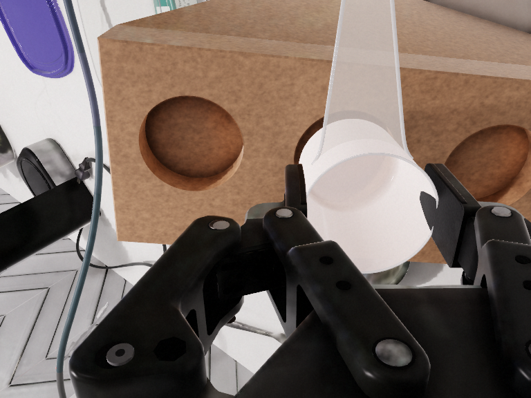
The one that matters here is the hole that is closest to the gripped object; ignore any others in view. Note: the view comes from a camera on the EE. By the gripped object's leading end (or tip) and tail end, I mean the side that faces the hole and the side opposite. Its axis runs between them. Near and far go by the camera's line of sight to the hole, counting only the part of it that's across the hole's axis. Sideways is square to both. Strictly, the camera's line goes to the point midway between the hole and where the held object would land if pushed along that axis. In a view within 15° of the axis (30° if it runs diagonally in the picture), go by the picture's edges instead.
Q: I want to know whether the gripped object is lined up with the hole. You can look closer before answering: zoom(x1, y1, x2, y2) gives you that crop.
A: zoom(230, 70, 450, 290)
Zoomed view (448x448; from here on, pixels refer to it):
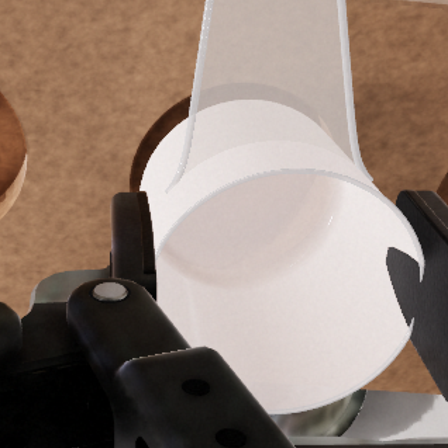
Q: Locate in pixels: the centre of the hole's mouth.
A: (233, 181)
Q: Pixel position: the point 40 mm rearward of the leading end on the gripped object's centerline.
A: (274, 278)
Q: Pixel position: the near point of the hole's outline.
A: (199, 91)
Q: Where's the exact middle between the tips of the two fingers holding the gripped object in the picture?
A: (265, 232)
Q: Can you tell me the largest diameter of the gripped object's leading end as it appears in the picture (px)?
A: 200 px
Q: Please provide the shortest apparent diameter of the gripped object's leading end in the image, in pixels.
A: 178 px
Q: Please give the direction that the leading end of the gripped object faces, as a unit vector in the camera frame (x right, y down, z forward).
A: [0.01, -0.45, 0.89]
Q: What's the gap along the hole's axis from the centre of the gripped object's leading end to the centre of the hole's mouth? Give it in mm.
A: 6.1 mm
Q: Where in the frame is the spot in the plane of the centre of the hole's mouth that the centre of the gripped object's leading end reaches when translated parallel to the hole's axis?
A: (234, 181)
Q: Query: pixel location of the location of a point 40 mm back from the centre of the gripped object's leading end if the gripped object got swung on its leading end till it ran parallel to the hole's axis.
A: (277, 295)
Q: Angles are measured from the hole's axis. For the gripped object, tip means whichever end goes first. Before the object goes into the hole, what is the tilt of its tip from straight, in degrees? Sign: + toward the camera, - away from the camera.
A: -5°
